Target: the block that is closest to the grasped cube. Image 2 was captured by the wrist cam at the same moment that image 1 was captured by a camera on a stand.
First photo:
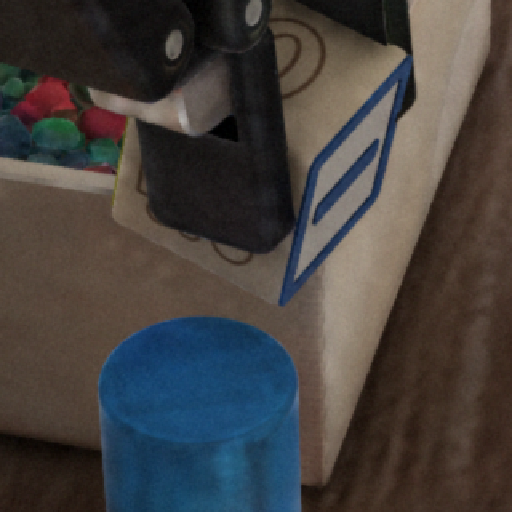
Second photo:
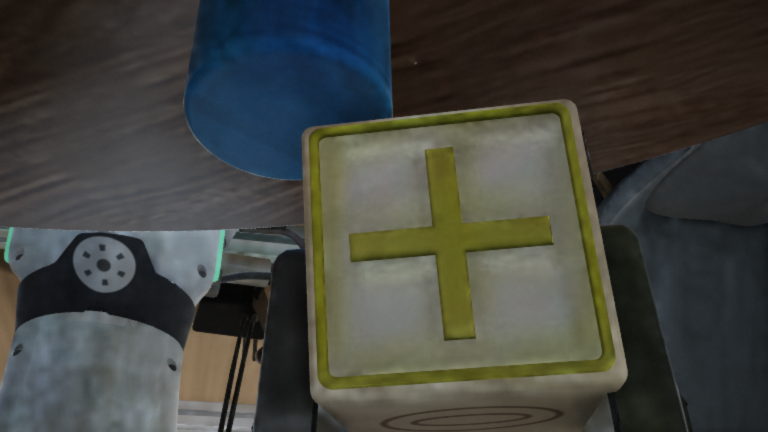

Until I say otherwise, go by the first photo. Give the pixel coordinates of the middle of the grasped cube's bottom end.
(243, 208)
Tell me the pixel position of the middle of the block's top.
(197, 378)
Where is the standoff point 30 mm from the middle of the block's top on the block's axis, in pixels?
(190, 221)
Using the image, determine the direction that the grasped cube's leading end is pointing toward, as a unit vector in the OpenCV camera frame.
[-0.14, 0.69, 0.71]
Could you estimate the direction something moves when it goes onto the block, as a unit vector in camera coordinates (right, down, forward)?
[-0.01, 0.76, 0.65]
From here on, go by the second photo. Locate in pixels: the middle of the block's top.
(289, 122)
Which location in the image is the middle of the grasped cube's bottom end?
(443, 172)
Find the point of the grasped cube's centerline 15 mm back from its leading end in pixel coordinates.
(451, 288)
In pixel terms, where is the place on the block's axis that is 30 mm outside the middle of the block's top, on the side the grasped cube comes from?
(276, 313)
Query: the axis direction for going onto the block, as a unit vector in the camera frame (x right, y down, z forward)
[-0.02, -0.83, 0.55]
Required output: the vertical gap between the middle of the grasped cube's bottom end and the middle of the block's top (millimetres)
15
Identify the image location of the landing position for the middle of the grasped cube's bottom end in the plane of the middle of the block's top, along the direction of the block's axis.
(436, 81)
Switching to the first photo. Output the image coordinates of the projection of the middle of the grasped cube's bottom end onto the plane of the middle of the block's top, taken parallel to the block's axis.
(246, 285)
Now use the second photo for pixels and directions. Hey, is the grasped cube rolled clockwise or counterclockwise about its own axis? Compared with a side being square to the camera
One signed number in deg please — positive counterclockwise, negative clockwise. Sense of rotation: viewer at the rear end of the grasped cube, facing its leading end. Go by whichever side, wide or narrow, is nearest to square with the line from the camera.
1.6
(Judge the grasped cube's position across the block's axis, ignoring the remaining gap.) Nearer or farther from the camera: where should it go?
farther
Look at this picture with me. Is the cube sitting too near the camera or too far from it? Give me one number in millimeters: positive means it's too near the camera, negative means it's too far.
+8 mm
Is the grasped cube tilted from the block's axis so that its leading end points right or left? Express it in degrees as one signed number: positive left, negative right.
1.0
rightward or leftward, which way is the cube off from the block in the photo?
rightward
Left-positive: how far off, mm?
-20 mm
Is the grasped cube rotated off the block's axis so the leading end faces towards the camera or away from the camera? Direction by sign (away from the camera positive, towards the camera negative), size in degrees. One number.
-9.0
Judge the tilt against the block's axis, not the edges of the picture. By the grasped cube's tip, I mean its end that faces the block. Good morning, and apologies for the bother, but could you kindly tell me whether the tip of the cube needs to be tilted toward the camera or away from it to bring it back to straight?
Away
